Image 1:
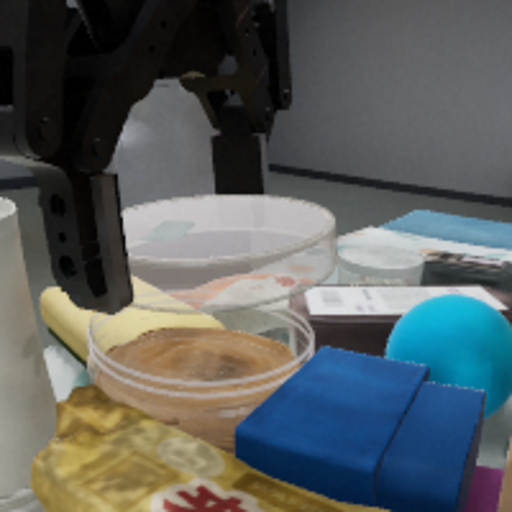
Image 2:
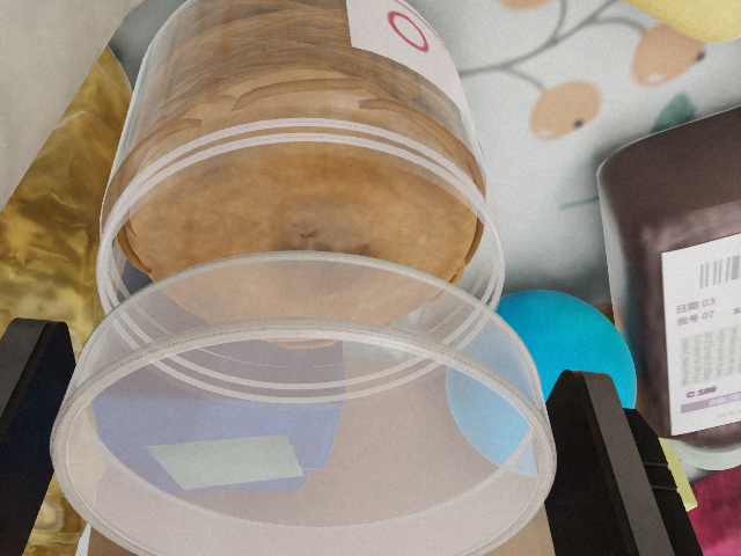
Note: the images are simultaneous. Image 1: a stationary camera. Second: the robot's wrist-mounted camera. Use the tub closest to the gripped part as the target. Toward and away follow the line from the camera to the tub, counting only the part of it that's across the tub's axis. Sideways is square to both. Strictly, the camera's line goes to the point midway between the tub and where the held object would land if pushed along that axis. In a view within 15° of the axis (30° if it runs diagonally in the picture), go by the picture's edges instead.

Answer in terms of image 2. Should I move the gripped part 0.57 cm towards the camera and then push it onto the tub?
No. Tilt the gripped part's back end 4° right and 5° away from the camera, pivoting on its leading end. Then make that move, and guide it straight on.
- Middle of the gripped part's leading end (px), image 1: [214, 263]
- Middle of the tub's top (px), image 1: [200, 327]
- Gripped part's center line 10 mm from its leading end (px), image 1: [211, 234]
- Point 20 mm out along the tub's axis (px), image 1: [199, 273]
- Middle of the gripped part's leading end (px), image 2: [312, 420]
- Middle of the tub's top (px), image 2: [307, 299]
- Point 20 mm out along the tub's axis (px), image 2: [309, 384]
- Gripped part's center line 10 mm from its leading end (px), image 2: [309, 468]
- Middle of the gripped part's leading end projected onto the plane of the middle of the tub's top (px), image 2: [309, 317]
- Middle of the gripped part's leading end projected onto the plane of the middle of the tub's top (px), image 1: [215, 330]
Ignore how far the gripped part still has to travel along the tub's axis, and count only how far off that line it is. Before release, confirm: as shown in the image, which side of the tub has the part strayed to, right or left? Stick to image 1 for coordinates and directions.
Right
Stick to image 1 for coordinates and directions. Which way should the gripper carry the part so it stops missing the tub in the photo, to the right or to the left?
It should carry it to the left.
